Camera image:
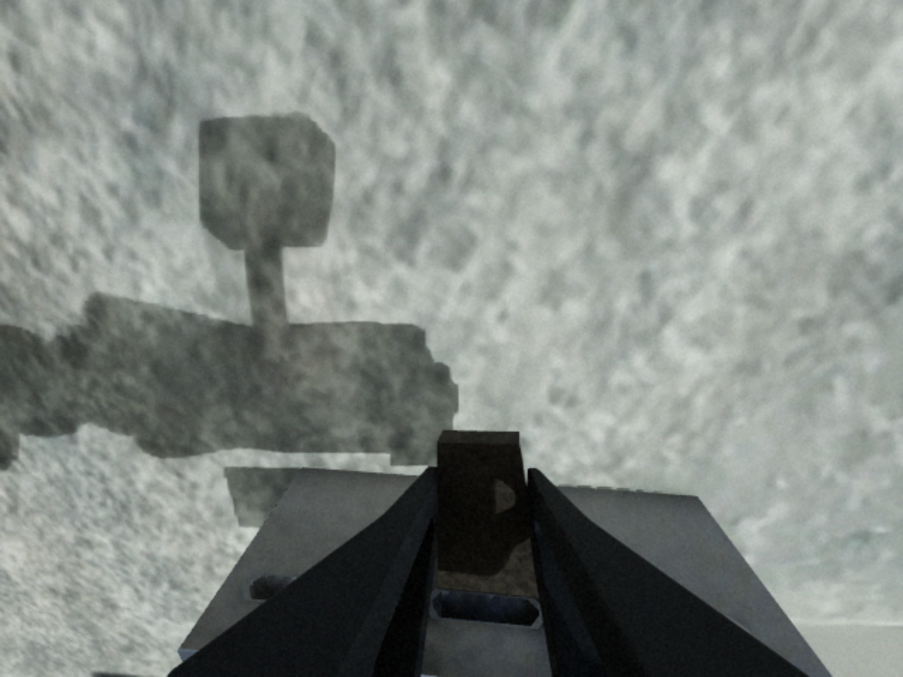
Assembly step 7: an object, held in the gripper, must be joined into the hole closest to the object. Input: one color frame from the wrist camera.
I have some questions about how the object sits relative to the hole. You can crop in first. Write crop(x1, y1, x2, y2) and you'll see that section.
crop(300, 337, 640, 677)
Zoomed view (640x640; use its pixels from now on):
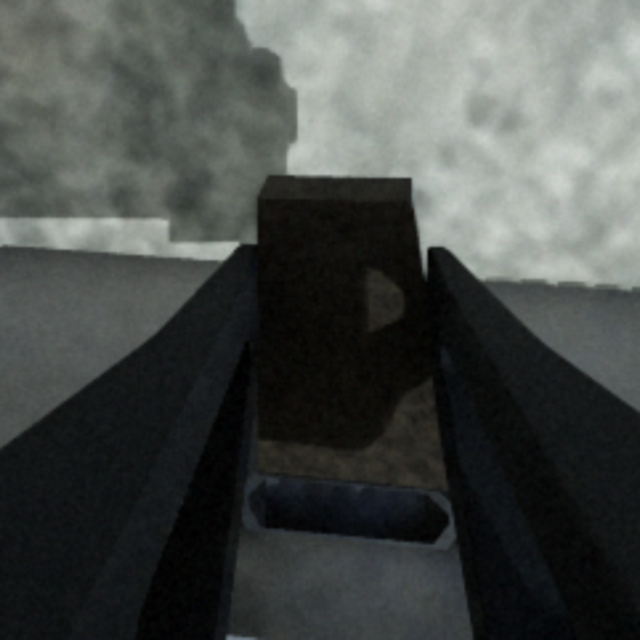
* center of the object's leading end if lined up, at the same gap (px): (350, 482)
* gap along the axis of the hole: 0.0076 m

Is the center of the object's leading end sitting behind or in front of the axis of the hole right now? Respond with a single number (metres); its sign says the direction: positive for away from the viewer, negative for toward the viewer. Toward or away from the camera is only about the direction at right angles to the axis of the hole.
0.0007

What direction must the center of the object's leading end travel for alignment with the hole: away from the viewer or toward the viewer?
toward
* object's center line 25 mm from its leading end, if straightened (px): (361, 377)
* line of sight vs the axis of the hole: 31°

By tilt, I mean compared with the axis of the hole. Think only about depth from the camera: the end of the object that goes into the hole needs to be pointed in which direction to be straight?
Away from the camera

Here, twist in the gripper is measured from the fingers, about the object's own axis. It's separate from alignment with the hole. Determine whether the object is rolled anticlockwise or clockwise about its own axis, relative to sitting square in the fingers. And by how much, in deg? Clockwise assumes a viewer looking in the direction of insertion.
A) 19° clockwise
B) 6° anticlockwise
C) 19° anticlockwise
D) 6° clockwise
D

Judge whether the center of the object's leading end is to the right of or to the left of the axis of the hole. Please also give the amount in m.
0.0003 m right
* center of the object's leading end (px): (352, 478)
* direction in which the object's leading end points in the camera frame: [0.06, 0.98, 0.20]
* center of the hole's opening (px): (347, 510)

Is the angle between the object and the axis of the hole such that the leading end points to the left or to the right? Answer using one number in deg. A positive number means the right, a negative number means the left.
6
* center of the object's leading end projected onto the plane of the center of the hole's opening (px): (349, 506)
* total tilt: 11°
